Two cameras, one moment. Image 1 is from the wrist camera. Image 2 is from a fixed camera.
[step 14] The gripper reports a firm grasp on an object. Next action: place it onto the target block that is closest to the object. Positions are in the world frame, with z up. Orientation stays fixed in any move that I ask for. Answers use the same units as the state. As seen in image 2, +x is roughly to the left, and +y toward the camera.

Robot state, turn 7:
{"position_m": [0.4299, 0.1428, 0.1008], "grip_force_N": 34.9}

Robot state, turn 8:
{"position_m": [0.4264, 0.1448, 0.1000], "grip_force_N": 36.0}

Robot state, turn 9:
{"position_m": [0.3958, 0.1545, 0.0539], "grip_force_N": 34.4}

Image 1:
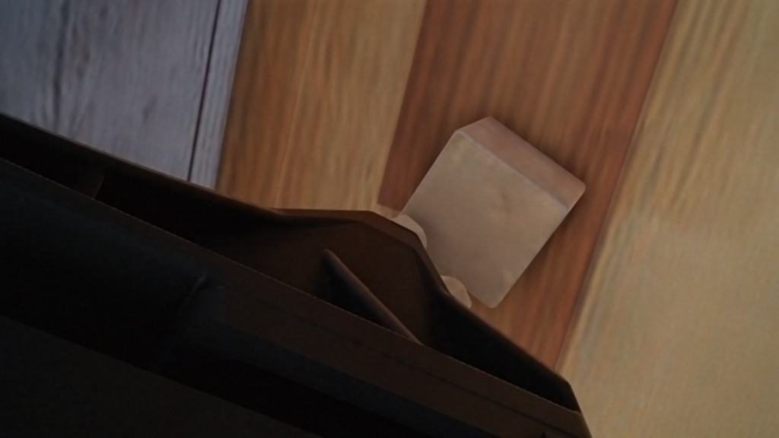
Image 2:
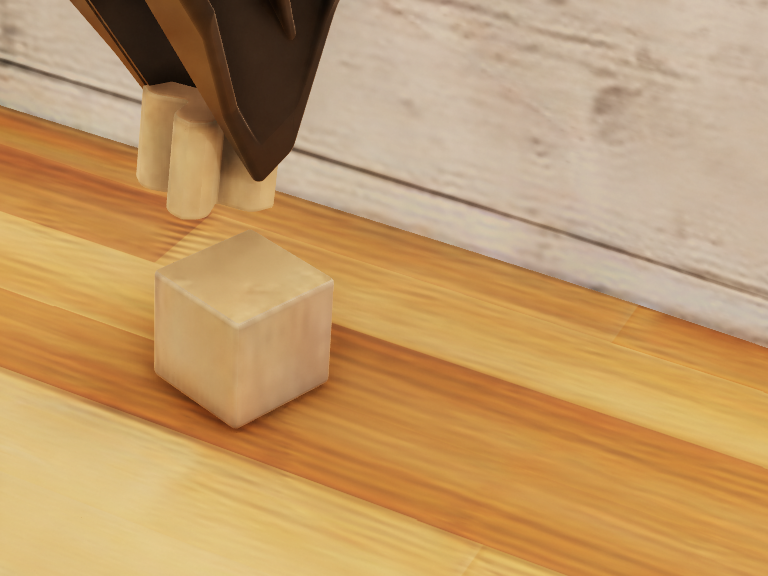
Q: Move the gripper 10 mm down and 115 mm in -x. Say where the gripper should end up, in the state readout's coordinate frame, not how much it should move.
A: [0.2808, 0.1545, 0.0439]
